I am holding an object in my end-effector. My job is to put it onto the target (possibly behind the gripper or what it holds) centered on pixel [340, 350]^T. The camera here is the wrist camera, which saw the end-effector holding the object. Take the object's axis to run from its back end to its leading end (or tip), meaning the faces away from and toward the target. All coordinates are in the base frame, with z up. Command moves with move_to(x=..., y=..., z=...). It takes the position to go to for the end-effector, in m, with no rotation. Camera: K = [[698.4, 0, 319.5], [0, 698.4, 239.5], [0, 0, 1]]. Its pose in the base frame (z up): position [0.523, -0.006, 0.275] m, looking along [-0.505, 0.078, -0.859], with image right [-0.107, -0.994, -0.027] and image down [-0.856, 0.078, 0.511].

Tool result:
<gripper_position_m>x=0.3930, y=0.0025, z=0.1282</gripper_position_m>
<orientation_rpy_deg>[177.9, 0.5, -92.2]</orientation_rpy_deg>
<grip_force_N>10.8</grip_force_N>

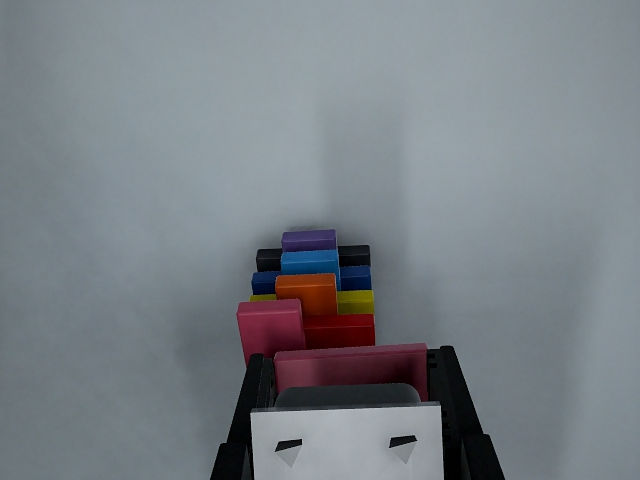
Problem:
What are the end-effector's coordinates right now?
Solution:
x=0.3930, y=0.0025, z=0.1282
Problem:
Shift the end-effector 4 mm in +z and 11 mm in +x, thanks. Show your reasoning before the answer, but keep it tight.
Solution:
Now at x=0.3930, y=0.0025, z=0.1282
Move by x=0.0110, y=0.0000, z=0.0040
x: 0.3930 + 0.0110 = 0.4040
y: 0.0025 + 0.0000 = 0.0025
z: 0.1282 + 0.0040 = 0.1322
Answer: move_to(x=0.4040, y=0.0025, z=0.1322)
